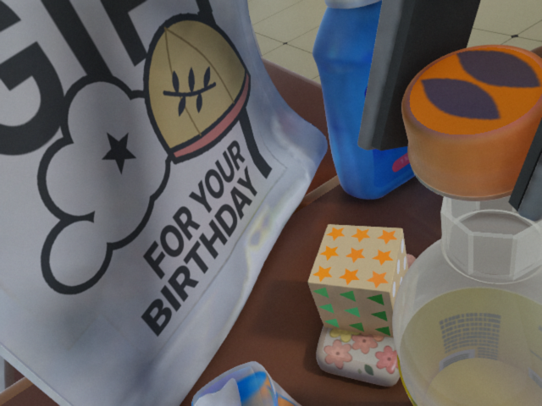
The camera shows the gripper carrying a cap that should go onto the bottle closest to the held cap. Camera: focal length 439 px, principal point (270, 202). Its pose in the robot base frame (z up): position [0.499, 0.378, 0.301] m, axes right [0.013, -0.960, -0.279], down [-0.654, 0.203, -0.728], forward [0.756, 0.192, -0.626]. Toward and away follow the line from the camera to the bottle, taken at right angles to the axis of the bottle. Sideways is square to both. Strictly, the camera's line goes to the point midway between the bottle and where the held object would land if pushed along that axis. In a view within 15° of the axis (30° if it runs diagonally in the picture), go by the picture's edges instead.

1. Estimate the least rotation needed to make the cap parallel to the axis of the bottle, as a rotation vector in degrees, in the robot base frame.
[8, 10, 0]
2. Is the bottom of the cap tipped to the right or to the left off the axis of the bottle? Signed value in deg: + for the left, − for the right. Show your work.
Bottom at (478, 147)
10 mm back along its center line: (475, 120)
If it were straight, that would be at (479, 113)
The difference has a component of 3.4 px to the left
At about 4.65 px/mm, that's 3.4 / 4.65 = 0.7 mm
Its upper end leans asin(0.7 / 10) = 4° that way, so its bottom points to the right
Answer: -4
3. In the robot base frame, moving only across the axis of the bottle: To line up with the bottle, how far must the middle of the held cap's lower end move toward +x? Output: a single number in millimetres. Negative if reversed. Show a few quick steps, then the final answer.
Move to the right ≈ 4.3 mm, along [-0.34, -0.94, 0.00]
Move further from the camera ≈ -1.8 mm, along [0.94, -0.34, 0.00]
x: 4.3 × -0.34 + -1.8 × 0.94 = -3.2 mm
Answer: -3.2
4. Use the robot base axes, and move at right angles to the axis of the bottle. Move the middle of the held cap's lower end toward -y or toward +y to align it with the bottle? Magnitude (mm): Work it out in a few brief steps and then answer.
Move to the right ≈ 4.3 mm, along [-0.34, -0.94, 0.00]
Move further from the camera ≈ -1.8 mm, along [0.94, -0.34, 0.00]
y: 4.3 × -0.94 + -1.8 × -0.34 = -3.4 mm
Answer: -y, 3.4 mm
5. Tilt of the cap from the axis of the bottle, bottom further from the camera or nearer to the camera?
further
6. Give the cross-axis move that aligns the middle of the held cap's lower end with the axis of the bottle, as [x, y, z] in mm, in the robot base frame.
[-3.2, -3.4, 0.0]
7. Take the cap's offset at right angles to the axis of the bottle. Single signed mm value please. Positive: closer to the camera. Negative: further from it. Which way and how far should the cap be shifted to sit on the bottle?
1.8
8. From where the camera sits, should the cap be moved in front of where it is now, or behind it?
in front
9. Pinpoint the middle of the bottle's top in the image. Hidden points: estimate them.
(495, 200)
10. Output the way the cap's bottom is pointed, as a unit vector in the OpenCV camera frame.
[0.41, 0.56, 0.72]
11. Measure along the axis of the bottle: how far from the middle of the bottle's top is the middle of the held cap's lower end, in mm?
16.6 mm
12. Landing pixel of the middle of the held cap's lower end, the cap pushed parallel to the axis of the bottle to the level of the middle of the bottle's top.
(477, 195)
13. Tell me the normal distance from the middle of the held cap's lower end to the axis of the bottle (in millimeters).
4.6 mm
